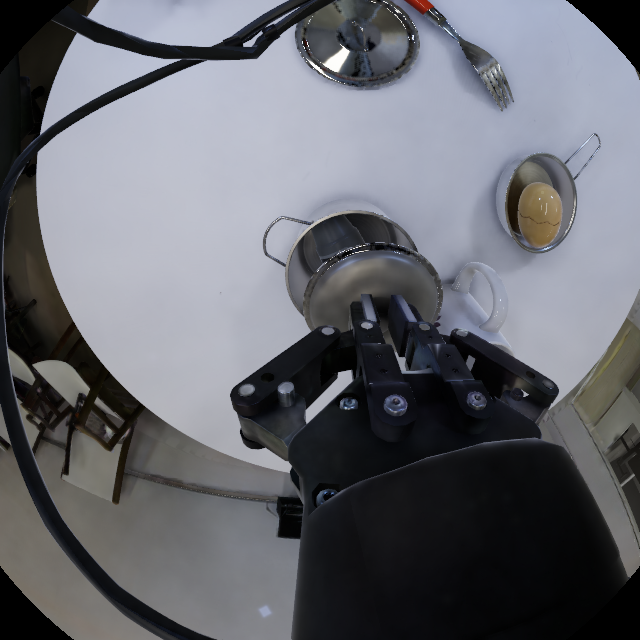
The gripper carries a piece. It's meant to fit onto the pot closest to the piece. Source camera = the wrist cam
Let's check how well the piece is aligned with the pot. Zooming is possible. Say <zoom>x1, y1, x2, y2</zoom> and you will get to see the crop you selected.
<zoom>260, 140, 520, 400</zoom>
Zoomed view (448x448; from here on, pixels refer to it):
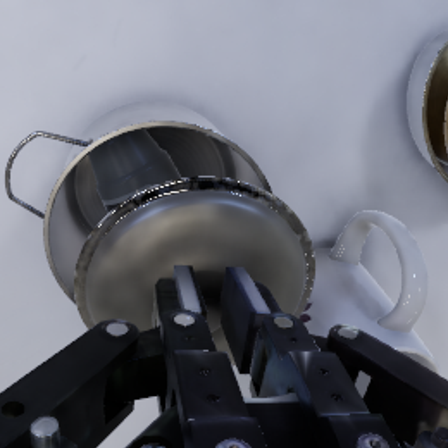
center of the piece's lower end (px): (197, 289)
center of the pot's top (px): (162, 239)
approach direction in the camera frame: [0.02, -0.55, 0.83]
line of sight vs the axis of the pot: 26°
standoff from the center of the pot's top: 13.2 mm
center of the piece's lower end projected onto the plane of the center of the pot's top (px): (192, 273)
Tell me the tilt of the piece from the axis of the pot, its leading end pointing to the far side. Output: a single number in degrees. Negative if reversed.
-6
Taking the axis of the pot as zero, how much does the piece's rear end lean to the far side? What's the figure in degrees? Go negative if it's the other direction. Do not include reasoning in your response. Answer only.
6
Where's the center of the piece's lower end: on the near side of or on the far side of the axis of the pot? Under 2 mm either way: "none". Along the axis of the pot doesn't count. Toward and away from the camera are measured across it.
far side
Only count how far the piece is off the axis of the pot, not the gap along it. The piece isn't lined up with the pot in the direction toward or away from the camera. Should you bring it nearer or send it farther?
Nearer
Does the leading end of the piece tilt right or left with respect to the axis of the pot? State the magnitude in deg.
right, 2°
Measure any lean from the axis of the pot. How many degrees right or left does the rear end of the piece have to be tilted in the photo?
2° right.
